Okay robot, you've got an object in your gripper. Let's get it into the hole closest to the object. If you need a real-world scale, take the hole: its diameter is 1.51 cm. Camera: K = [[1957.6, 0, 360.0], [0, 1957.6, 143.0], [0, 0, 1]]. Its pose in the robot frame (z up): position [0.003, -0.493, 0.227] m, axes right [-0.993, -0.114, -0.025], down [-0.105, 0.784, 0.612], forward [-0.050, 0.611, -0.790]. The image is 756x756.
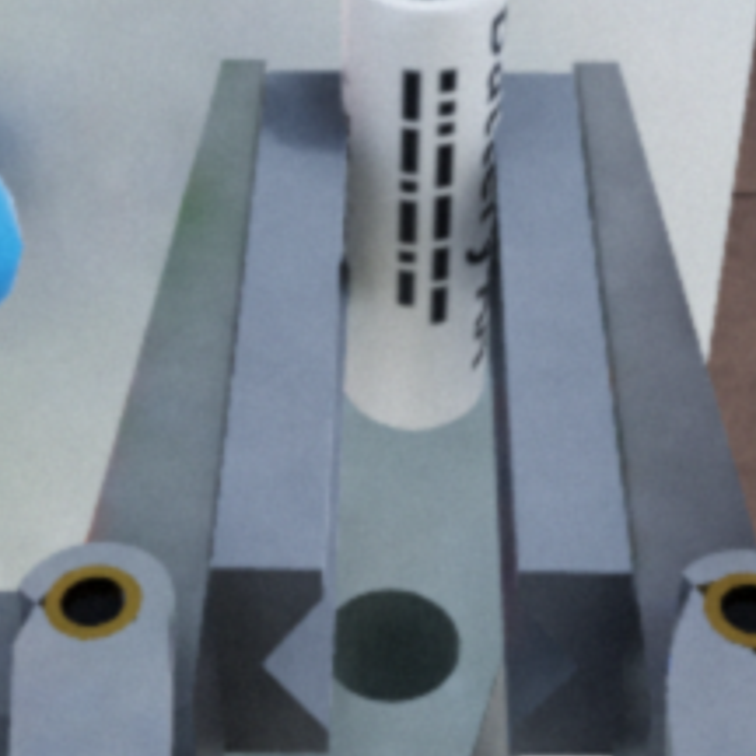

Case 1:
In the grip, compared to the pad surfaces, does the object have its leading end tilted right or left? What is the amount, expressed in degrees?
1° left
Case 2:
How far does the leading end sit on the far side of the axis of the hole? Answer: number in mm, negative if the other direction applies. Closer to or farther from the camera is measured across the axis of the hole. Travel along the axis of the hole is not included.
4.8
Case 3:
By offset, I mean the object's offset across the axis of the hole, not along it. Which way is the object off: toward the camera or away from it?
Away from the camera, 4.8 mm.
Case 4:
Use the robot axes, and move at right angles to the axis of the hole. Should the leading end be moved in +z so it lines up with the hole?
Yes
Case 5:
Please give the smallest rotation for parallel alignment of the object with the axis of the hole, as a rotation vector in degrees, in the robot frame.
[0, 0, 0]
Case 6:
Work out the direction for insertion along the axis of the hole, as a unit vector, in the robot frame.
[-0.11, 0.99, 0.00]
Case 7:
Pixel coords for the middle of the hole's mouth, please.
(390, 644)
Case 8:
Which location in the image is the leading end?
(412, 391)
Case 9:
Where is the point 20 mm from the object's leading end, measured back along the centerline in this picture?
(417, 238)
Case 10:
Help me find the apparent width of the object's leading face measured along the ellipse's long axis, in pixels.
135
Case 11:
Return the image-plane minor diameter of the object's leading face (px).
95
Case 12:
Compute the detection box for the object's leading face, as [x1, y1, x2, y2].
[345, 344, 479, 440]
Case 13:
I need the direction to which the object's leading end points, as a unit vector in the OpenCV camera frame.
[-0.01, 0.79, 0.61]
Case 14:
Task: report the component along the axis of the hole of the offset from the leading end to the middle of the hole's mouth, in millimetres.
33.9
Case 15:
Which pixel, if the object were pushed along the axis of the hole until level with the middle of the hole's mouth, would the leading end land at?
(407, 609)
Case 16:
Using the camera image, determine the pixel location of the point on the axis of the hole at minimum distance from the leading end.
(394, 425)
